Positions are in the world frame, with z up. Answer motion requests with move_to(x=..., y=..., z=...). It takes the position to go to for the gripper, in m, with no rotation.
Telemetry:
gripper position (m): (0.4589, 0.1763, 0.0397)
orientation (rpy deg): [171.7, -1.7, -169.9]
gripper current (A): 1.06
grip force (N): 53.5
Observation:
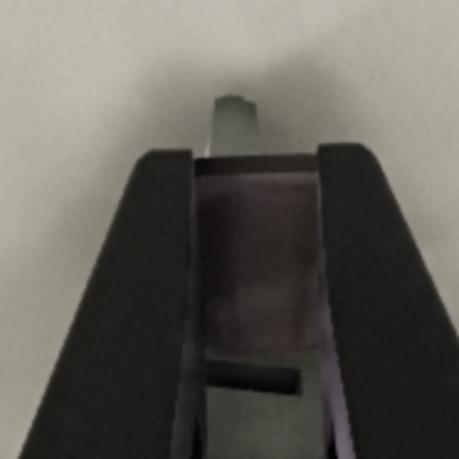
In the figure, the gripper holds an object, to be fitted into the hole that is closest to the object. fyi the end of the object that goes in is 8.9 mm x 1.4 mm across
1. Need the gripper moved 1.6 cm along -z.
move_to(x=0.4589, y=0.1763, z=0.0237)
